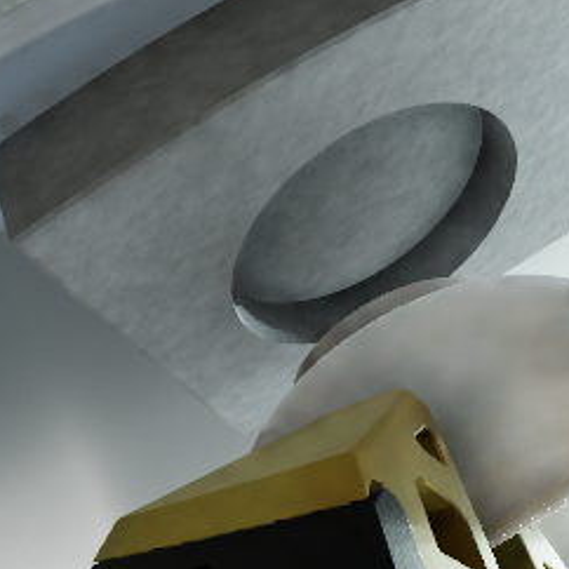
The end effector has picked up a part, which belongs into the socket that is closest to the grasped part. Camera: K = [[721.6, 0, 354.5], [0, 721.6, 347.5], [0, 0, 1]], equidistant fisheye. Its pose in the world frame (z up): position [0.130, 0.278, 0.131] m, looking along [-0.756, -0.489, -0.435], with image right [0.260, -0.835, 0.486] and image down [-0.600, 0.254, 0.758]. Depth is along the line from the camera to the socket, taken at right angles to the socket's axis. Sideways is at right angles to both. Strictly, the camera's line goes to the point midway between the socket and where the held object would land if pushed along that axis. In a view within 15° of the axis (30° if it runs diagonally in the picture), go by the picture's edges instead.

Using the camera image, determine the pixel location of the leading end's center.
(395, 354)
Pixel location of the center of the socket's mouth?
(383, 236)
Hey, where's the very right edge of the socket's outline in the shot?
(515, 145)
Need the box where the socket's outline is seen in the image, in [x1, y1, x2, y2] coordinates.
[232, 103, 516, 344]
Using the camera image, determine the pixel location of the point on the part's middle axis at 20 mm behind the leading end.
(437, 427)
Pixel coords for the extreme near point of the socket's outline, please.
(327, 146)
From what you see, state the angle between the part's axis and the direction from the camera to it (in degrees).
63
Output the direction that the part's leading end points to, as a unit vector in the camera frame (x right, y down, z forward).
[-0.42, -0.76, 0.49]
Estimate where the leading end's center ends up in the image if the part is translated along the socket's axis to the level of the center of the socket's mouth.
(320, 244)
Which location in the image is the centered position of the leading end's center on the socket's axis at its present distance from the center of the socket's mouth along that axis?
(458, 338)
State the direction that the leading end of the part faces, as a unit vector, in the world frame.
[-0.02, -0.08, -1.00]
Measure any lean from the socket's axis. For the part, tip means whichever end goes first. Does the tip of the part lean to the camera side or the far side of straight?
It leans to the far side, by 4°.
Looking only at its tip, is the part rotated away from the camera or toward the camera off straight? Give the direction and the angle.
Away from the camera, 4°
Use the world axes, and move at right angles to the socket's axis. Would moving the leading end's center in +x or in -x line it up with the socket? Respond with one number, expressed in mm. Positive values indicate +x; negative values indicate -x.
-2.3
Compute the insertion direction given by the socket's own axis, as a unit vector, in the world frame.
[0.00, 0.00, -1.00]
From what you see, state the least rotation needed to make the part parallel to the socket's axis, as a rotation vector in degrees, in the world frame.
[5, -1, 0]
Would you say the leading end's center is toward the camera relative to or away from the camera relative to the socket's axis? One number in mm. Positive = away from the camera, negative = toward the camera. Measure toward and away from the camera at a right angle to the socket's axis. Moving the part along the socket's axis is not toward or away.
-14.0
